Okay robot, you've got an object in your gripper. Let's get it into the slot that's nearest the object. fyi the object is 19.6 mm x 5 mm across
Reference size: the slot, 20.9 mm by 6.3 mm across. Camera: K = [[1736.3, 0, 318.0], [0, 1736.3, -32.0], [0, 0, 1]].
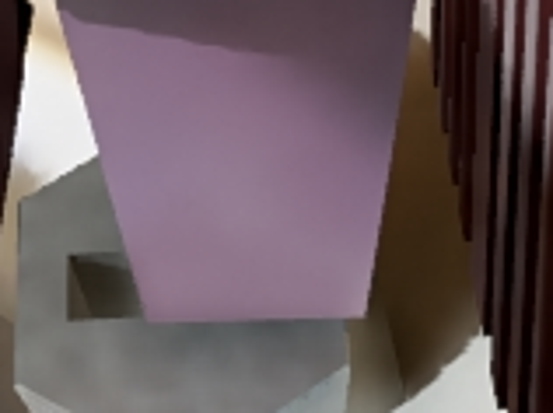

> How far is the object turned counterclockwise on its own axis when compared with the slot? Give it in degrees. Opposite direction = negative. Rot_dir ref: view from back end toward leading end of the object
-1
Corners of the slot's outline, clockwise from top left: (67, 254), (291, 242), (294, 308), (67, 321)
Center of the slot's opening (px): (180, 281)
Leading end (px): (255, 292)
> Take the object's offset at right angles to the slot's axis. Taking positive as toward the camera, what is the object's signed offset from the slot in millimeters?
+3.0 mm
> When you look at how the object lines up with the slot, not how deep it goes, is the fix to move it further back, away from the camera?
Yes
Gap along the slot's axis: 3.0 mm
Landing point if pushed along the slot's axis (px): (256, 301)
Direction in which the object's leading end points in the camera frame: [-0.02, 0.43, 0.90]
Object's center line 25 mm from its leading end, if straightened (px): (250, 205)
